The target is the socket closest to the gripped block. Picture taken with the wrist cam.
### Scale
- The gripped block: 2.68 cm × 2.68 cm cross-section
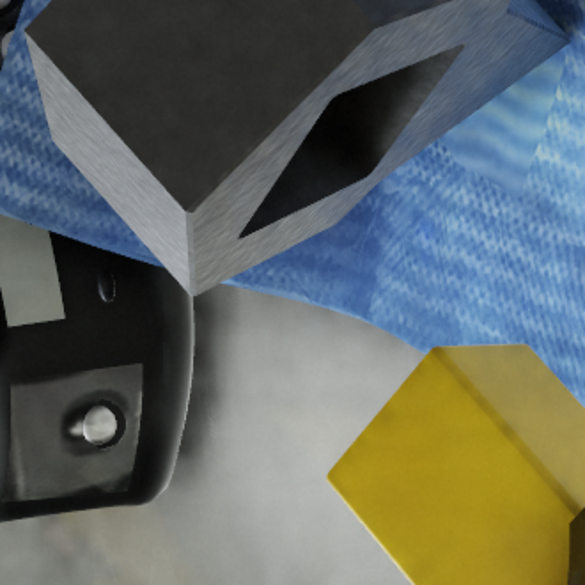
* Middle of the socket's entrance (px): (352, 140)
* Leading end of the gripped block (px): (427, 406)
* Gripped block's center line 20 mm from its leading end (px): (513, 506)
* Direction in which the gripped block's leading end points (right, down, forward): [-0.64, -0.72, 0.26]
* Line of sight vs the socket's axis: 75°
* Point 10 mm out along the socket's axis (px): (397, 190)
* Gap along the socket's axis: 36.9 mm
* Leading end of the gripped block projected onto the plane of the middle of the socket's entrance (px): (259, 219)
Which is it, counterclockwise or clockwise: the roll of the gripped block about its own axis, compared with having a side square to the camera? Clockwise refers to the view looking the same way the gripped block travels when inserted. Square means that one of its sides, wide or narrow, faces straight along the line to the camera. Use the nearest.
Counterclockwise
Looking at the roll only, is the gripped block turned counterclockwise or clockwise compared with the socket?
Clockwise
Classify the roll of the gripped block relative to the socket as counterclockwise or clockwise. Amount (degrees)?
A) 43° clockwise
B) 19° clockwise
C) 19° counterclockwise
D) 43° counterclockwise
B
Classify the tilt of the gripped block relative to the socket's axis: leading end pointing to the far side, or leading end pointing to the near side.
Far side
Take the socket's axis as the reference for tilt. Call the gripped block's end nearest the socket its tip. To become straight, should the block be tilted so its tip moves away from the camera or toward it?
It should be tilted so its tip moves toward the camera.
